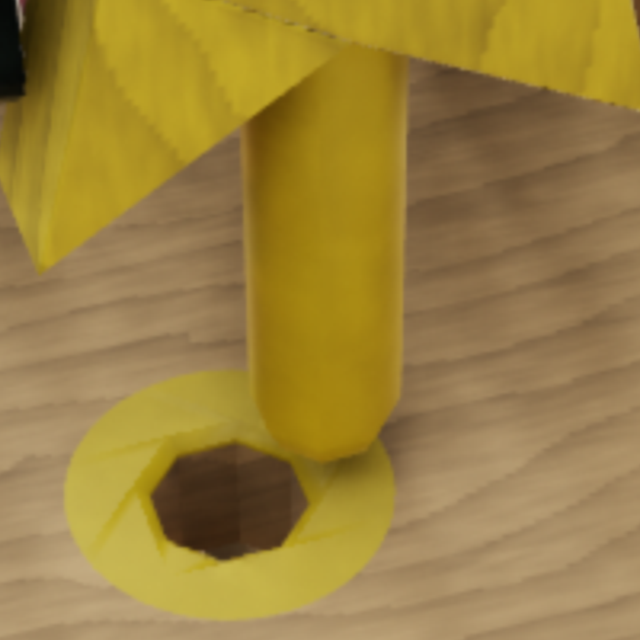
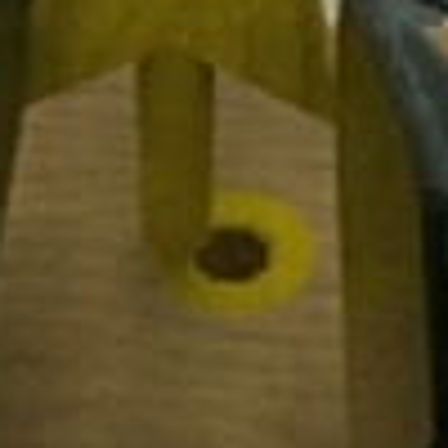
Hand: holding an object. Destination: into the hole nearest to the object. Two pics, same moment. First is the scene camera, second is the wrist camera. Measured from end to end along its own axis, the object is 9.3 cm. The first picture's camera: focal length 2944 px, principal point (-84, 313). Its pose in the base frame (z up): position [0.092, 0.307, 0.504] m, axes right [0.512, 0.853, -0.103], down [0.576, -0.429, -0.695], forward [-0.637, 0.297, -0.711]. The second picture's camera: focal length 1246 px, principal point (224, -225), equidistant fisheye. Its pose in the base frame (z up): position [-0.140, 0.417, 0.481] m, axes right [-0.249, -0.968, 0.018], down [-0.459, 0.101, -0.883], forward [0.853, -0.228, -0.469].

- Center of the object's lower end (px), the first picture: (324, 421)
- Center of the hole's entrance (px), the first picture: (228, 490)
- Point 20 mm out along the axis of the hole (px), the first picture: (220, 298)
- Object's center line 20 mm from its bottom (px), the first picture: (323, 226)
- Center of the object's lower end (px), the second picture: (176, 239)
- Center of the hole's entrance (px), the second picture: (231, 250)
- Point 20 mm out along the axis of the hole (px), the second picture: (234, 155)
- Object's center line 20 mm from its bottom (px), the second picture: (176, 140)
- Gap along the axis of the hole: 3 mm
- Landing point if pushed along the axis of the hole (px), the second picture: (176, 254)
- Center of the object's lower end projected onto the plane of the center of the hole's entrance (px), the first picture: (325, 451)

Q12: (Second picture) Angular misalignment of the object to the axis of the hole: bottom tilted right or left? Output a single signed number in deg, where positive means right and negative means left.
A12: 0

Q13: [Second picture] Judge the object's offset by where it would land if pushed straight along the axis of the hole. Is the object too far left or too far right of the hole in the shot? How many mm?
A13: Left, 8 mm

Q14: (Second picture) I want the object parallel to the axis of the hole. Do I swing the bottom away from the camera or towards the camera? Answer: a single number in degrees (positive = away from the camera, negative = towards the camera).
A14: 1

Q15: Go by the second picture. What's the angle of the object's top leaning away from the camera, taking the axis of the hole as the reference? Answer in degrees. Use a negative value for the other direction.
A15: 1

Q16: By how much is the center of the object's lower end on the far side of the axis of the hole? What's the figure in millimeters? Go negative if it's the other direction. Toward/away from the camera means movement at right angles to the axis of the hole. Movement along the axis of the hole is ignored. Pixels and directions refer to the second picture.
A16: -1

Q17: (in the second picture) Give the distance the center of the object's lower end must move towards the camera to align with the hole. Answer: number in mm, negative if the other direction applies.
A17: -1

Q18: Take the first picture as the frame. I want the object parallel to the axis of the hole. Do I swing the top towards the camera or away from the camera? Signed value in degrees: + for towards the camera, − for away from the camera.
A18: -1
